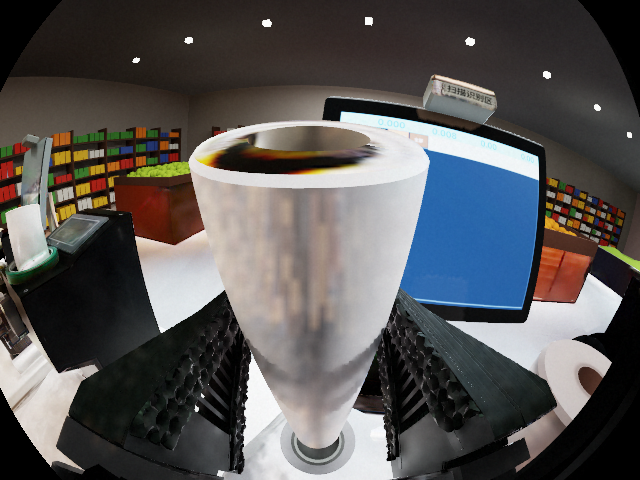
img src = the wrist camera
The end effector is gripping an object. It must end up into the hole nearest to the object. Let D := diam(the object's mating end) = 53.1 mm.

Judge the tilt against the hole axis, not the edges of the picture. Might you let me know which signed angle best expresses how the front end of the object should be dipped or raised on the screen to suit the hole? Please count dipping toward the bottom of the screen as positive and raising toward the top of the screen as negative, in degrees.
-9°
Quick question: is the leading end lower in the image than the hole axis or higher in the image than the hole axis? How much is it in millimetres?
higher, 17.6 mm
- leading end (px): (317, 428)
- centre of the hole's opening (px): (317, 441)
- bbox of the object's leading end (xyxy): [295, 407, 340, 448]
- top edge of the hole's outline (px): (317, 420)
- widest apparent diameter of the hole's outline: 47 px
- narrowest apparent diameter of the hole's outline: 42 px
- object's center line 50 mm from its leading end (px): (317, 419)
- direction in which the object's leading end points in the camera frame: [0.00, 0.81, 0.58]
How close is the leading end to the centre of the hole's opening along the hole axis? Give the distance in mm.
Can't tell exactly when looking along the axis: about 0 to 14 mm. A side view would settle it.
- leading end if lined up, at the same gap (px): (317, 441)
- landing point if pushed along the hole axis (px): (317, 428)
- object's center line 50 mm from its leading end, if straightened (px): (317, 427)
